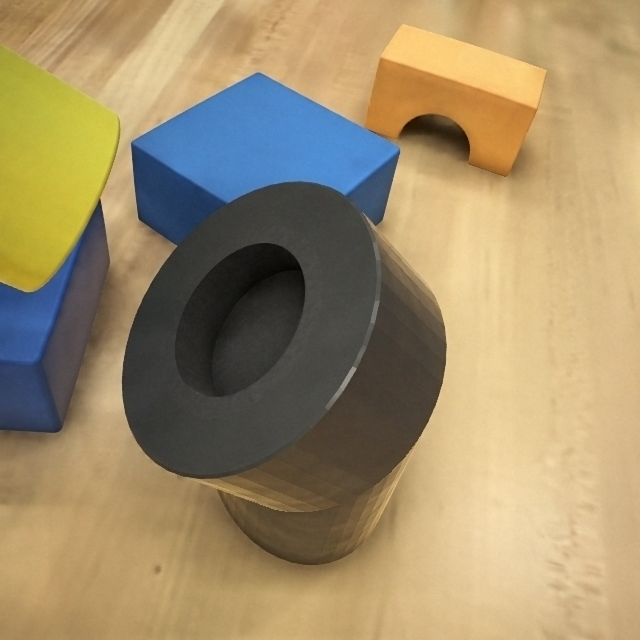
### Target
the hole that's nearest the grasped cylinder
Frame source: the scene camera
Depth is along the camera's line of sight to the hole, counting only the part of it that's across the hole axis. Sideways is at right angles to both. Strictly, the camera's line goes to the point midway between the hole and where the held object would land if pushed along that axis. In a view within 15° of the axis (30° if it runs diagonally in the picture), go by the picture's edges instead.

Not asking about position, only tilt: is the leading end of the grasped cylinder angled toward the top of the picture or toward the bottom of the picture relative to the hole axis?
up

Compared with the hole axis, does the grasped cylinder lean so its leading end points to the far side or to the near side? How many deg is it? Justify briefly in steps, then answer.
If it were straight, the grasped cylinder would be seen about 65° from end-on
It's seen about 78° from end-on
Its tail end leans 78 - 65 = 13° to the far side, so its leading end points to the near side
Final answer: near side, 13 deg

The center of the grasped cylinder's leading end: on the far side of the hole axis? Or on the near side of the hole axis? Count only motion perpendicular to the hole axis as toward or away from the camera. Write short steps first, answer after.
Leading end at (71, 202), hole at (236, 316)
Gap along the axis ≈ 45.2 mm
Pushed straight in, it lands at (221, 303)
Its miss has a component of 20.1 px to the far side
Scale that way ≈ 2.7 px/mm
Offset = 20.1 / 2.7 = 7.4 mm
Final answer: far side

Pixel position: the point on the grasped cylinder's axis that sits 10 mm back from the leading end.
(21, 177)

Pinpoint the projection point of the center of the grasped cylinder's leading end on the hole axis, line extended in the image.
(85, 214)

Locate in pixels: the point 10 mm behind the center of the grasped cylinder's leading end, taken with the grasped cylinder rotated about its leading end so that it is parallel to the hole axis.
(27, 172)
